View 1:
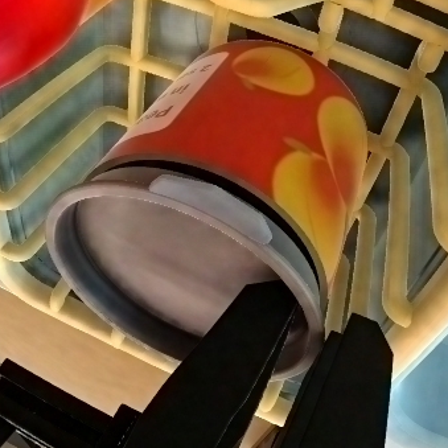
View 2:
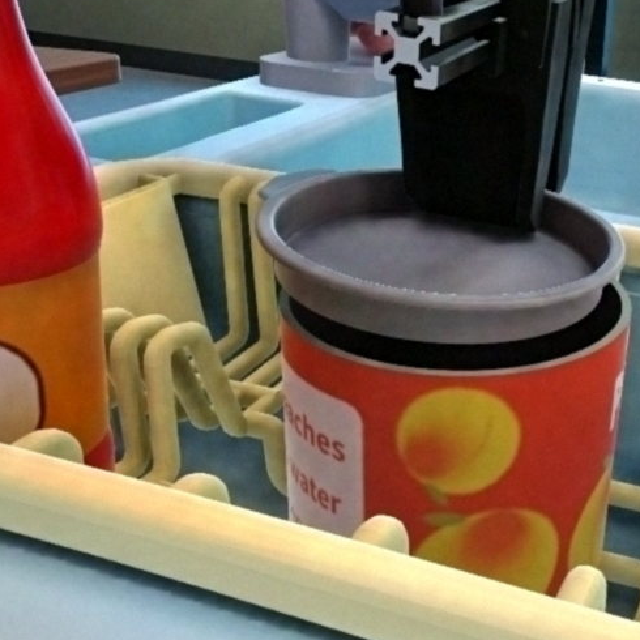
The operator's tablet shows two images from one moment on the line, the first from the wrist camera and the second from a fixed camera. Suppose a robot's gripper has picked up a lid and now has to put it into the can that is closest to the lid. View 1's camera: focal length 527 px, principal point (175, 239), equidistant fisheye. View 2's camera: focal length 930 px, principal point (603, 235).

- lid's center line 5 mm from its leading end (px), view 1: (181, 287)
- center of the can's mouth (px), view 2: (460, 293)
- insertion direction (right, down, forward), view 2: [-0.08, 0.94, 0.34]
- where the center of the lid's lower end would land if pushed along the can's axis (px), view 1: (198, 256)
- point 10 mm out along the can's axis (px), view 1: (175, 297)
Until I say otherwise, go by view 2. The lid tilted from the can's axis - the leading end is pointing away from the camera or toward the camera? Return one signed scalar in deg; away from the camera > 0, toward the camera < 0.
+1
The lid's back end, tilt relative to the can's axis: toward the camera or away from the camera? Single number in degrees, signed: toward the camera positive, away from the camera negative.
+1
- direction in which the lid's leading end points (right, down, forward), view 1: [0.43, -0.72, 0.55]
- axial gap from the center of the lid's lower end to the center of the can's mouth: 4.2 mm
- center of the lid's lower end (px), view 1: (190, 269)
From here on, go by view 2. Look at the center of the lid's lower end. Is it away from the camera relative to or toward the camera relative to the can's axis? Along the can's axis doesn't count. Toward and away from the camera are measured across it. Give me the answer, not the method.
away
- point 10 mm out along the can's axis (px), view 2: (462, 243)
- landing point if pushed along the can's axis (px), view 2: (443, 289)
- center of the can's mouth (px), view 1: (193, 264)
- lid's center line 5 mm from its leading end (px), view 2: (446, 242)
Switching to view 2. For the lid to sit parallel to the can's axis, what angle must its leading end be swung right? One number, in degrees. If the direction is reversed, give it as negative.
+3
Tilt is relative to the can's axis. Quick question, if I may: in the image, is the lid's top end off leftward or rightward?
It is off 3° rightward.
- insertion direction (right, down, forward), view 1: [0.43, -0.68, 0.60]
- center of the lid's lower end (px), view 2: (443, 267)
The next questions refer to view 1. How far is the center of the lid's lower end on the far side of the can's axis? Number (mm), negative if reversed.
-3.8
